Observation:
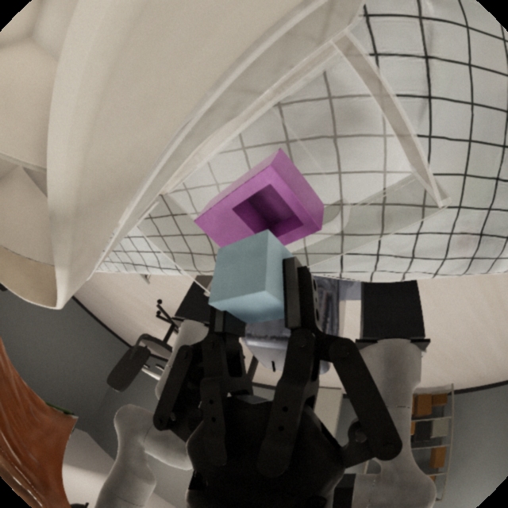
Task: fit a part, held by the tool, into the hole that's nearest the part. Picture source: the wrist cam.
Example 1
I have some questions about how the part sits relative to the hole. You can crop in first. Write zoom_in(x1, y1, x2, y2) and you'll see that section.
zoom_in(210, 150, 430, 370)
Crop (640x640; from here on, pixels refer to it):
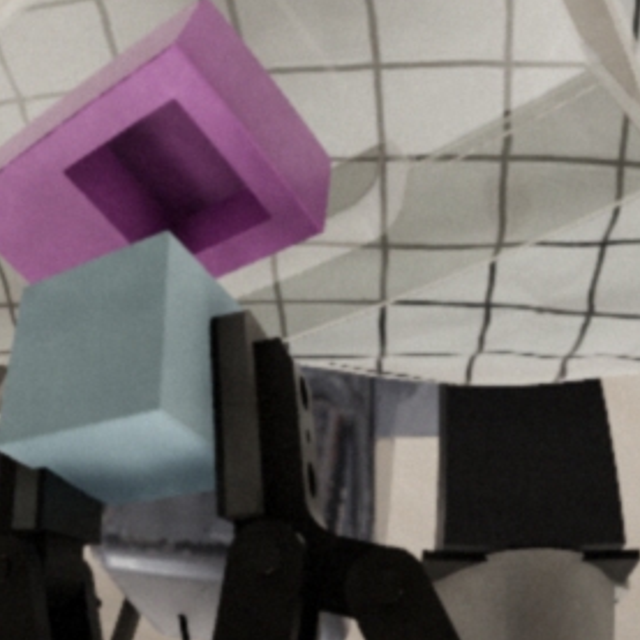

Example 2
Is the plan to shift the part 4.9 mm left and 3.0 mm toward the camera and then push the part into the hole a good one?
Not yet. Tilt the part's rear end 15° left and 6° toward the camera, pivoting on its leading end. Twist it 9° counterclockwise, as seen from its rear end. Then make that move, and guide it straight in.

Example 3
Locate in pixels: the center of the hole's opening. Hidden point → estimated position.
[165, 193]

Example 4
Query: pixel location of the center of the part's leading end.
[142, 305]

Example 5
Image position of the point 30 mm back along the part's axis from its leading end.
[132, 442]

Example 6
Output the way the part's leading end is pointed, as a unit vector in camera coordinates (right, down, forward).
[0.07, -0.82, 0.57]

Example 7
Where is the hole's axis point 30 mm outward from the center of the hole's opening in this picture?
[128, 277]

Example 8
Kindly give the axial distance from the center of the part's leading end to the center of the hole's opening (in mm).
32.8 mm

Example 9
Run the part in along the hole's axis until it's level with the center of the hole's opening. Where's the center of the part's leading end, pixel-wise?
[180, 210]
